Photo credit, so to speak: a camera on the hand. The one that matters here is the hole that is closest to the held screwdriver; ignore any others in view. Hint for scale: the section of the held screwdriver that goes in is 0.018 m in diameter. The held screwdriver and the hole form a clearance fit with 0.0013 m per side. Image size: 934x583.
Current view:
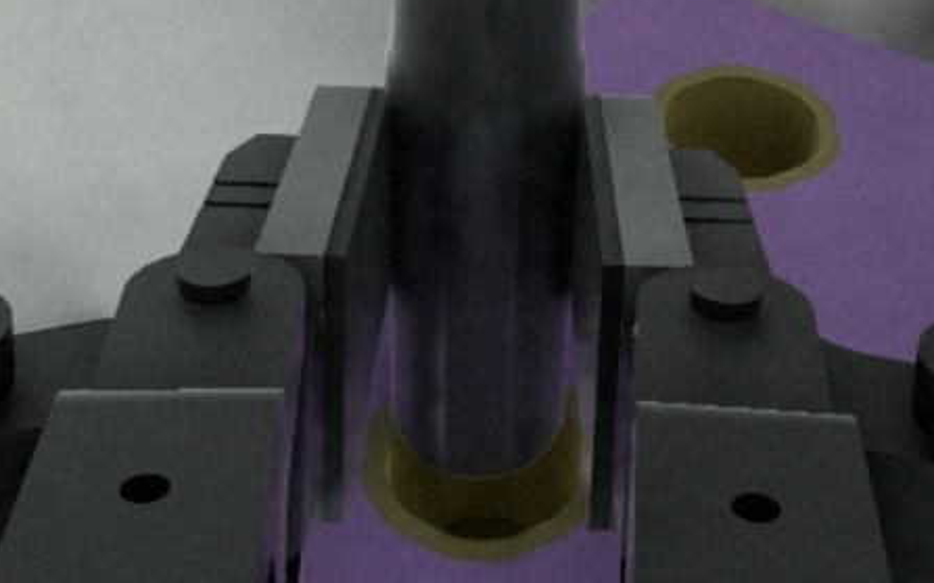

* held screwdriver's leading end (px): [478, 424]
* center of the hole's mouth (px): [484, 454]
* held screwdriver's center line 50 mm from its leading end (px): [486, 41]
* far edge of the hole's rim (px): [485, 377]
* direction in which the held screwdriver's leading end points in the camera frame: [-0.04, 0.84, 0.54]
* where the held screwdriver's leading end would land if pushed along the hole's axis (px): [478, 429]
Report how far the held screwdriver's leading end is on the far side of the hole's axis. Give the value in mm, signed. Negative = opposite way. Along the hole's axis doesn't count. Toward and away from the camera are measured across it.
+3.2
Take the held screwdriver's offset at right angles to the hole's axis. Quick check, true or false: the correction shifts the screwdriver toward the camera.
True
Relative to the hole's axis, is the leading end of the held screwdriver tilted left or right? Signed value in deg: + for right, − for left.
0
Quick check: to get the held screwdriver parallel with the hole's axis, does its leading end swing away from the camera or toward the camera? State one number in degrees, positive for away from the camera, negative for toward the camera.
0
